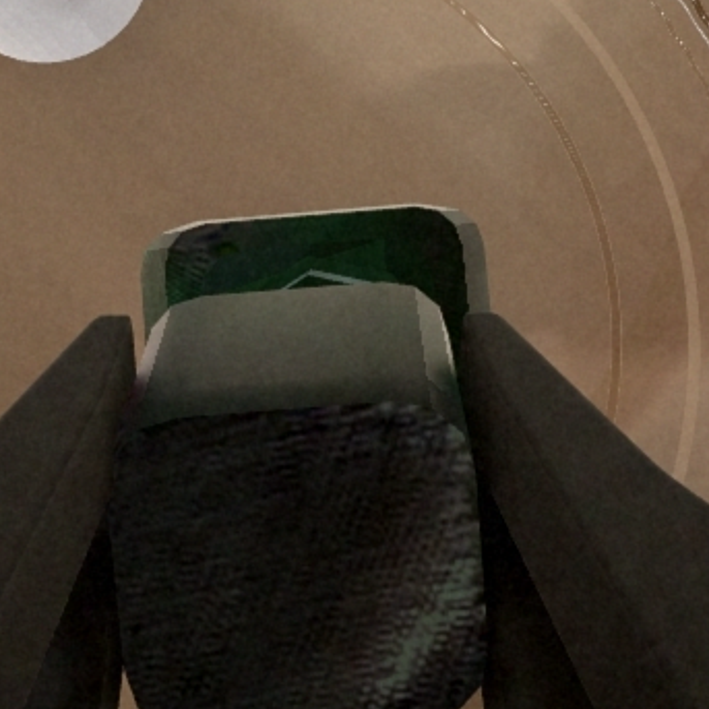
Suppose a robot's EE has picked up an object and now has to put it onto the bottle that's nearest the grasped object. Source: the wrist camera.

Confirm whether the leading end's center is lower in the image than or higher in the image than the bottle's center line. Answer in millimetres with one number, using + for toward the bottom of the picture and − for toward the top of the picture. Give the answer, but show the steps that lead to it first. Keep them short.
Leading end at (304, 428), bottle at (329, 367)
Gap along the axis ≈ 6.5 mm
Pushed straight on, it lands at (303, 422)
Its miss has a component of 55.2 px toward the bottom of the picture
Scale that way ≈ 9.63 px/mm
Offset = 55.2 / 9.63 = 5.7 mm
Final answer: 5.7

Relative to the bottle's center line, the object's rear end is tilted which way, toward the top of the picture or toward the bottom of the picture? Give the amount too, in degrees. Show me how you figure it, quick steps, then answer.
Leading end at (304, 428)
30 mm back along its center line: (298, 561)
If it were straight, that would be at (307, 466)
The difference has a component of 97.5 px toward the bottom of the picture
At about 13.23 px/mm, that's 97.5 / 13.23 = 7.4 mm
Its rear end leans asin(7.4 / 30) = 14° that way, so its leading end points toward the top of the picture
Final answer: down, 14°

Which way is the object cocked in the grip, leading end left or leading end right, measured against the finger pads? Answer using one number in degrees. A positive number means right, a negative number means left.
2

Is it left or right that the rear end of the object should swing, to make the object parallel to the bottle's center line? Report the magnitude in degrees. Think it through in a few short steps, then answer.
Leading end at (304, 428)
30 mm back along its center line: (298, 561)
If it were straight, that would be at (307, 466)
The difference has a component of 9.3 px left
At about 12.83 px/mm, that's 9.3 / 12.83 = 0.7 mm
Its rear end leans asin(0.7 / 30) = 1° that way, so its leading end points right
Final answer: right, 1°
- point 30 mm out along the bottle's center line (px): (339, 385)
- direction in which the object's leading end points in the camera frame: [0.02, -0.11, 0.99]
